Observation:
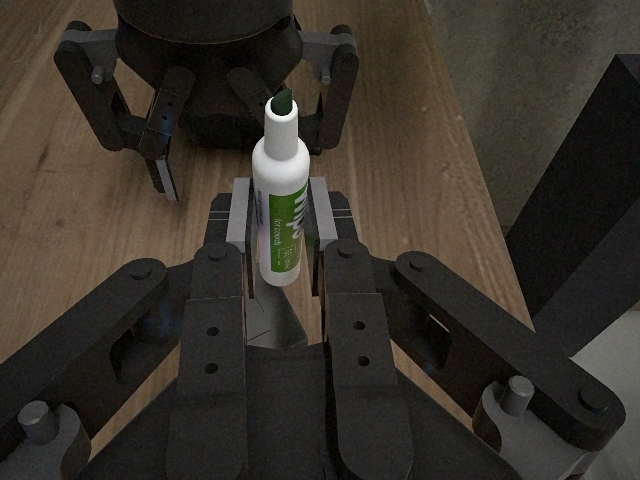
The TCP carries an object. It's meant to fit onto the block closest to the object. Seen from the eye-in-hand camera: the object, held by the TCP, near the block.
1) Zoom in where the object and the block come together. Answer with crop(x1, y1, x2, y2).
crop(130, 100, 510, 480)
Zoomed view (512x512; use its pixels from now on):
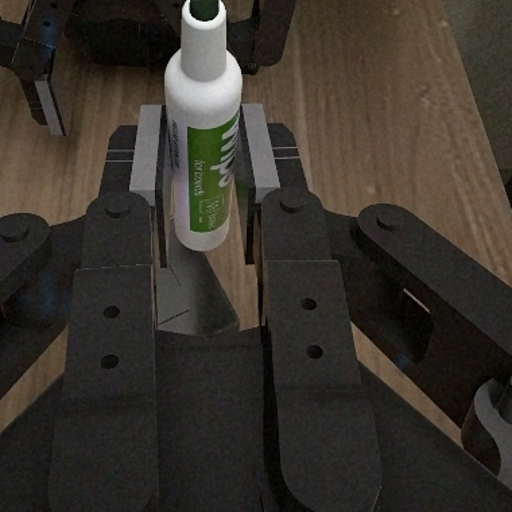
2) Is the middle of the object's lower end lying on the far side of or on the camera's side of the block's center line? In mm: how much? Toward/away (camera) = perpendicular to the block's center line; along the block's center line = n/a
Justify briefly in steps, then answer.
Leading end at (201, 225), block at (143, 290)
Gap along the axis ≈ 28.9 mm
Pushed straight on, it lands at (203, 268)
Its miss has a component of 14.5 px away from the camera
Scale that way ≈ 2.39 px/mm
Offset = 14.5 / 2.39 = 6.1 mm
So: 6.1 mm to the far side
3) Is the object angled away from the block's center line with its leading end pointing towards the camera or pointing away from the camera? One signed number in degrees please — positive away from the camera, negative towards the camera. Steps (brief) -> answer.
If it were straight, the object would be seen about 34° from end-on
It's seen about 20° from end-on
Its upper end leans 34 - 20 = 14° towards the camera, so its leading end points away from the camera
So: 14
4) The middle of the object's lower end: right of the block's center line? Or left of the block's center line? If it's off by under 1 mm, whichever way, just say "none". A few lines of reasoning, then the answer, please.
Leading end at (201, 225), block at (143, 290)
Gap along the axis ≈ 28.9 mm
Pushed straight on, it lands at (203, 268)
Its miss has a component of 61.9 px right
Scale that way ≈ 2.74 px/mm
Offset = 61.9 / 2.74 = 22.6 mm
So: Right
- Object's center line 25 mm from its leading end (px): (202, 197)
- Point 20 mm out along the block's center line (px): (137, 262)
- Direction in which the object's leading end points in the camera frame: [-0.08, 0.40, 0.91]
